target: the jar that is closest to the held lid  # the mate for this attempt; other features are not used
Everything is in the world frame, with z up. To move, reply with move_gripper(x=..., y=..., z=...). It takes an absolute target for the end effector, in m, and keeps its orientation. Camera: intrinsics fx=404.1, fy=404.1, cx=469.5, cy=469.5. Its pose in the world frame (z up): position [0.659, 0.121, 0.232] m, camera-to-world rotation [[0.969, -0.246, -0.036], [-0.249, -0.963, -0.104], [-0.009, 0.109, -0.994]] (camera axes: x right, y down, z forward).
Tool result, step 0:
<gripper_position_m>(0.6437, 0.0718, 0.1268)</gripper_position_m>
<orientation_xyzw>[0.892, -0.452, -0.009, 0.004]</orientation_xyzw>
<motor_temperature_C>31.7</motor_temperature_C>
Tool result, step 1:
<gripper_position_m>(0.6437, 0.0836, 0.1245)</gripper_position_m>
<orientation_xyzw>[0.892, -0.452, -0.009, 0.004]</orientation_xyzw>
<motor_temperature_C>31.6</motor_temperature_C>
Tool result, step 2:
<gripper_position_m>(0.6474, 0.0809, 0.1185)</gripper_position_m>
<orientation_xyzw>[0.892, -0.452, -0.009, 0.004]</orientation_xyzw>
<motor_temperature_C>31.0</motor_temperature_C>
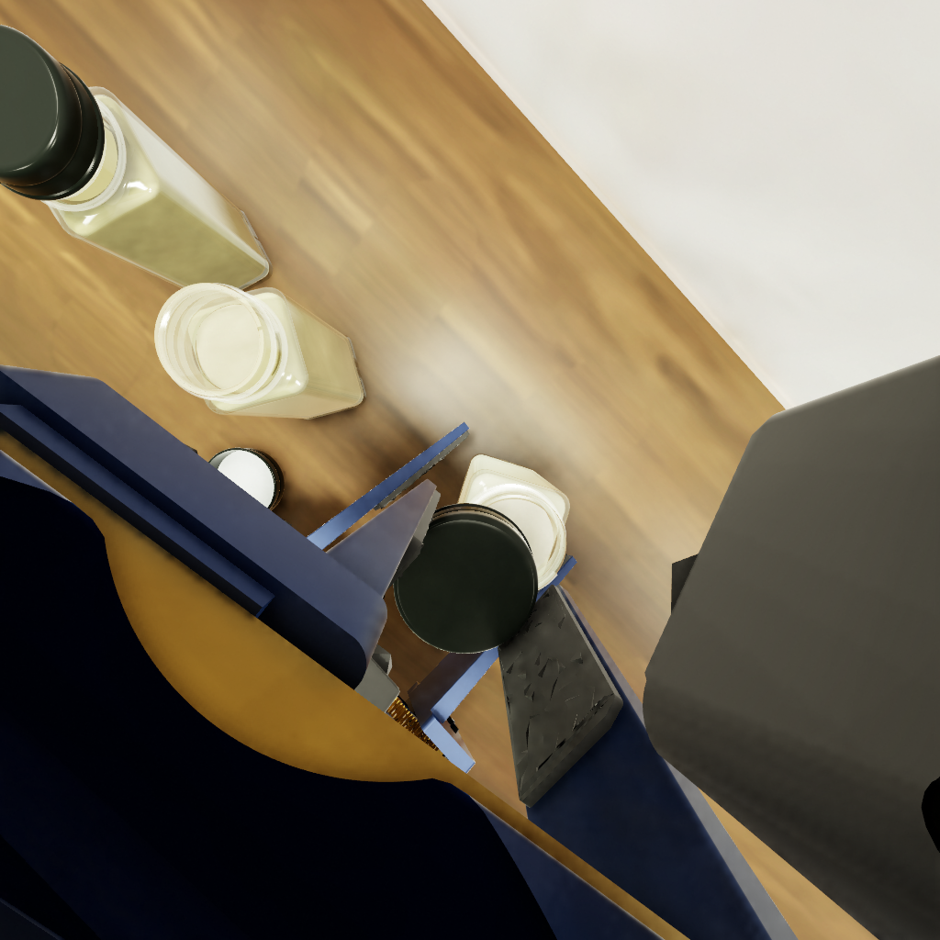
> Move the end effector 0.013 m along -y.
move_gripper(x=0.6474, y=0.0679, z=0.1185)

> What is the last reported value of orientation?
[0.892, -0.452, -0.009, 0.004]

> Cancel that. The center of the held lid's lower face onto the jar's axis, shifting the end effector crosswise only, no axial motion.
move_gripper(x=0.6636, y=0.0804, z=0.1185)
